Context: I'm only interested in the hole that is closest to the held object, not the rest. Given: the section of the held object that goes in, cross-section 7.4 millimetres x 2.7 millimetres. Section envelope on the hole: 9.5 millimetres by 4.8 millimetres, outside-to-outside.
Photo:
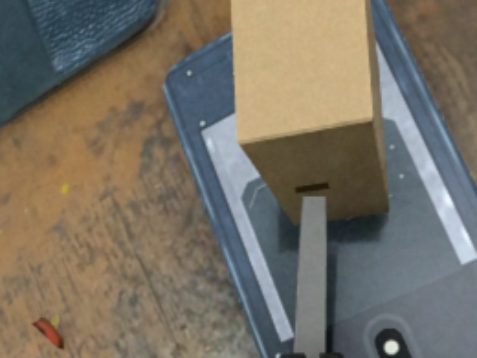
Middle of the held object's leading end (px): (314, 196)
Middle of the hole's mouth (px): (311, 188)
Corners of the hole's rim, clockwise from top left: (292, 187), (327, 182), (330, 188), (296, 193)
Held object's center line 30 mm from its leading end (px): (311, 310)
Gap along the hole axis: 5 mm
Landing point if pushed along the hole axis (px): (312, 178)
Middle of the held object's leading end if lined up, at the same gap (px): (312, 205)
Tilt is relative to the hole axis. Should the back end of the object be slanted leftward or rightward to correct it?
It should be slanted rightward.
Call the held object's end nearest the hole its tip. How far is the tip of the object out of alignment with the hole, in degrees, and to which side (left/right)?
5 degrees, right
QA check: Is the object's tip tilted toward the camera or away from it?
The tip is tilted 20° toward the camera.
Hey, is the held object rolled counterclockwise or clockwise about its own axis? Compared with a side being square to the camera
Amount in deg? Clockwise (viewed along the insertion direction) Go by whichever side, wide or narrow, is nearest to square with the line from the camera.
Unclear from this view: probably between 21 degrees clockwise and 9 degrees counterclockwise. I'd look again from closer, or from another side.
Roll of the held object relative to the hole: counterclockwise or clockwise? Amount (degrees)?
Can't tell exactly from this view: probably between 40 degrees clockwise and 10 degrees clockwise. I'd look again from closer, or from another side.
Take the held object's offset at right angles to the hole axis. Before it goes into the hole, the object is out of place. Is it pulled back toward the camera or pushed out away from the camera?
Pulled back
